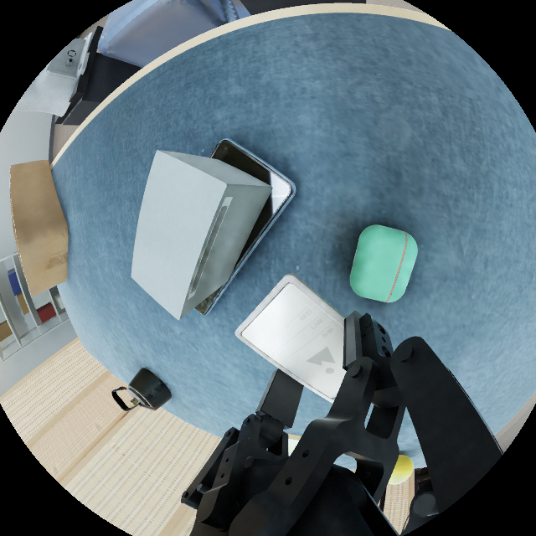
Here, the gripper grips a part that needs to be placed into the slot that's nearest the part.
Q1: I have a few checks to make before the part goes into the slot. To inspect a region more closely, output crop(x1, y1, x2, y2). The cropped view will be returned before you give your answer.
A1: crop(160, 160, 450, 450)
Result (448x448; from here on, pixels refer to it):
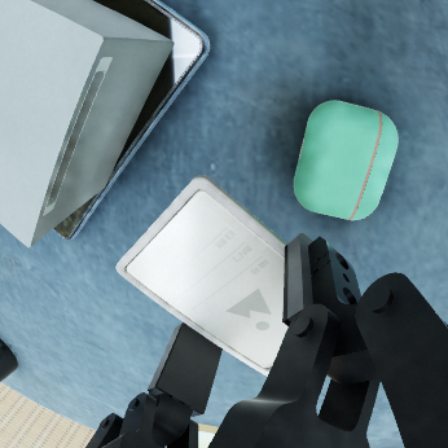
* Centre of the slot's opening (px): (71, 145)
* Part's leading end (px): (151, 226)
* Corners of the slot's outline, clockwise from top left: (96, 71), (106, 70), (55, 201), (45, 208)
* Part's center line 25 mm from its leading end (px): (205, 268)
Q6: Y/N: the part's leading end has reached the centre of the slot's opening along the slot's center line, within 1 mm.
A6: No
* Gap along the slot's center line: 37.4 mm
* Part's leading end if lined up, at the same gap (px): (161, 208)
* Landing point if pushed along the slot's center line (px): (68, 167)
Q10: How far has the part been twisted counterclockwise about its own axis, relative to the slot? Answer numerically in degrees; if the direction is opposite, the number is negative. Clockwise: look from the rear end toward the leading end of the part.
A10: -1
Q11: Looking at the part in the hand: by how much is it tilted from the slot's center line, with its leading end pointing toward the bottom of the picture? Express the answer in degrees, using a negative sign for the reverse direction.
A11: -5
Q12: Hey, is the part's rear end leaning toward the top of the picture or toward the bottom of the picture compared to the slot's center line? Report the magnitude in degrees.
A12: 5 degrees down
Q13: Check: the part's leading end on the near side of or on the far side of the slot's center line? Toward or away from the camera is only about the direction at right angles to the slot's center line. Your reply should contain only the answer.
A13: Far side
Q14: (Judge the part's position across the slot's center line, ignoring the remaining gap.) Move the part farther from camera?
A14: No
